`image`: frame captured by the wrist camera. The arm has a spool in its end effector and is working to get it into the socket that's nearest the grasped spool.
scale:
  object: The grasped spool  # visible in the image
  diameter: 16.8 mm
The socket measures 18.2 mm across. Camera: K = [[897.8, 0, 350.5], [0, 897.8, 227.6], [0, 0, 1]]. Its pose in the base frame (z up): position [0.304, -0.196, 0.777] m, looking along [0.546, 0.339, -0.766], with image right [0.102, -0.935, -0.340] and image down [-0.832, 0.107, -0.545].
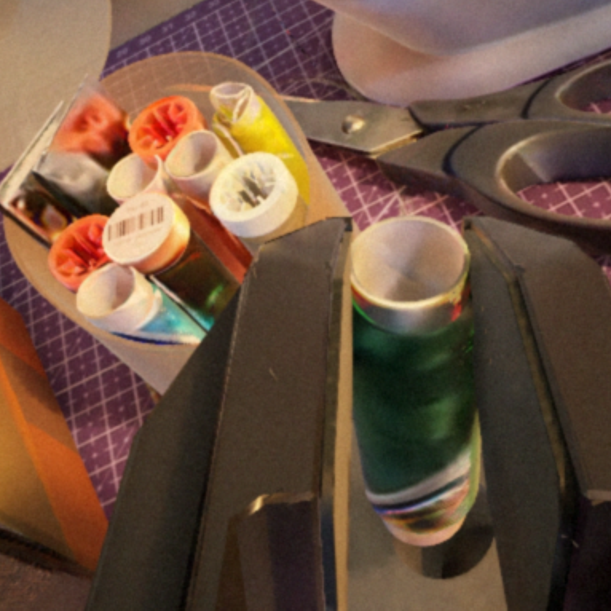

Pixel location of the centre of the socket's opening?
(442, 522)
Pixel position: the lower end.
(422, 504)
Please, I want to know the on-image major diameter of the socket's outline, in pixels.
111
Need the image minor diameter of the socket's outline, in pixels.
104
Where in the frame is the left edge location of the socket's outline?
(390, 527)
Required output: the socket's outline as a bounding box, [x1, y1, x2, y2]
[390, 469, 495, 579]
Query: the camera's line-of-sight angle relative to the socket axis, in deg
22
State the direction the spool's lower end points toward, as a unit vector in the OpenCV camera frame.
[0.09, 0.69, 0.72]
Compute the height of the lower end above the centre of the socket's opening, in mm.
15.9
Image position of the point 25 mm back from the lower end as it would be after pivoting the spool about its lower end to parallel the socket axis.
(369, 444)
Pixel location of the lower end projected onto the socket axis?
(414, 491)
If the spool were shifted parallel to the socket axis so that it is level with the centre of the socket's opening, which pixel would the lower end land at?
(449, 534)
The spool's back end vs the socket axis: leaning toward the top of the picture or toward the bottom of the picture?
up
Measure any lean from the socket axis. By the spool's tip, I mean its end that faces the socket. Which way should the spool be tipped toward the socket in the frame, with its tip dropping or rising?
rising
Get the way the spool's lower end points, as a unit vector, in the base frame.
[-0.17, 0.24, -0.96]
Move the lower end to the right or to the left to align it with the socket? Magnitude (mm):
1.2 mm left
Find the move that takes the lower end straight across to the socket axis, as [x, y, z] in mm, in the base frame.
[1.9, 1.4, 0.0]
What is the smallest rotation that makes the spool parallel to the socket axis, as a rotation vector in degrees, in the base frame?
[-14, -10, 0]
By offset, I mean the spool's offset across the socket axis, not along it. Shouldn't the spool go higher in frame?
Yes
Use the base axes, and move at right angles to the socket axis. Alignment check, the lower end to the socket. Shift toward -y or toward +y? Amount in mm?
1.4 mm +y
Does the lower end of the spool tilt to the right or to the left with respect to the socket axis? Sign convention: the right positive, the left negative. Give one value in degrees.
-15
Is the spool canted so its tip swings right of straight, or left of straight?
Left
